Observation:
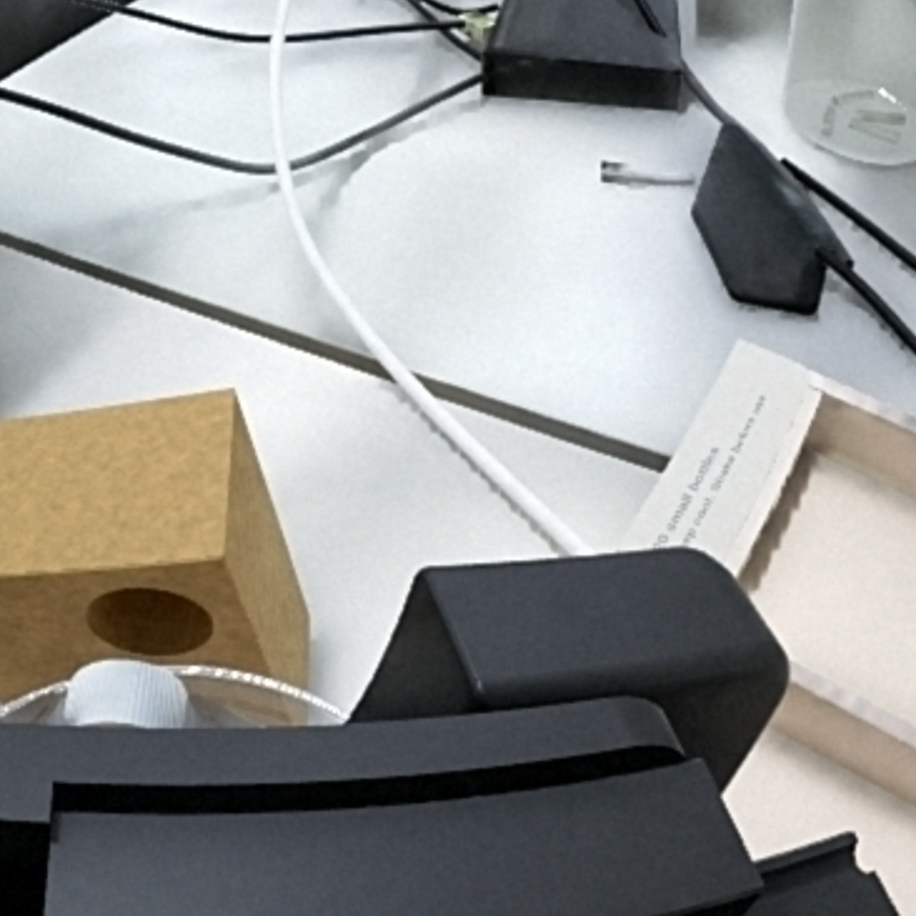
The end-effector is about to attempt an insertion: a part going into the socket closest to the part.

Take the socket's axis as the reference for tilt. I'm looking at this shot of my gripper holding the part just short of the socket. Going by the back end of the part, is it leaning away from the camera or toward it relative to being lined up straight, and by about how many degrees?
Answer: Toward the camera, 6°
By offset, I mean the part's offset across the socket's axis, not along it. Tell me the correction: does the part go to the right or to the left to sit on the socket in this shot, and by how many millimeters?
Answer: To the right, 2.1 millimeters
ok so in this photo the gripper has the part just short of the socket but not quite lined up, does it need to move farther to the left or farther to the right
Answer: farther to the right
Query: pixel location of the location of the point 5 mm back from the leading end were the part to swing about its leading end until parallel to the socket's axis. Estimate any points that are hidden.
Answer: (124, 715)
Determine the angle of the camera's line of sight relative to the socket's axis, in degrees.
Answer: 58°
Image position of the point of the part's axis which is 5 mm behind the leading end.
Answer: (125, 714)
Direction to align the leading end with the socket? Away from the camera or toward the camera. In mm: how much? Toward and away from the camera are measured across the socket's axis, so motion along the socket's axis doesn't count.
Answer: Away, 13.4 mm
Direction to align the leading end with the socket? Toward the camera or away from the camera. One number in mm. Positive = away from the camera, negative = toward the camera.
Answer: 13.4
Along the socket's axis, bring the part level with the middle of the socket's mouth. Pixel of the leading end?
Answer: (143, 586)
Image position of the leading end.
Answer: (128, 691)
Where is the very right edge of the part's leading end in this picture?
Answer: (187, 698)
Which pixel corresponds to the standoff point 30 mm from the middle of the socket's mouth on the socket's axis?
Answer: (130, 754)
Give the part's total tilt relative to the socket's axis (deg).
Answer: 6°
